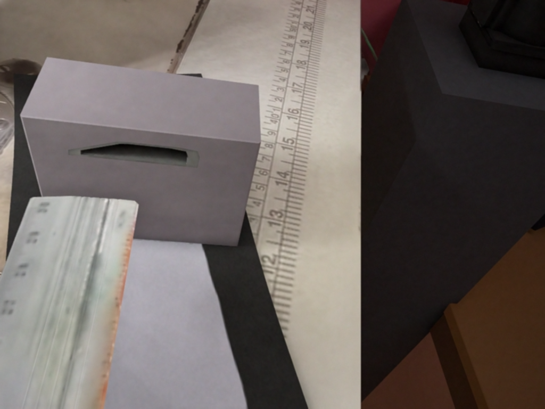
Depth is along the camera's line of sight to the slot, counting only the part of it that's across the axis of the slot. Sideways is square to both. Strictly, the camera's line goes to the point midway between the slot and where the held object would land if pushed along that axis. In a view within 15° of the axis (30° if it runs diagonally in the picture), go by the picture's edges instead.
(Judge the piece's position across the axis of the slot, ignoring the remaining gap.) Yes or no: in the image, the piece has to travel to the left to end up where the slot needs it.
No

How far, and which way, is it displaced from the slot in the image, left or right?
10.5 mm left

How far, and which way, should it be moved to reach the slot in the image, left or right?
10.5 mm right

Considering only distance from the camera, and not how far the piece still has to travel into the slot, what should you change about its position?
Move it farther from the camera
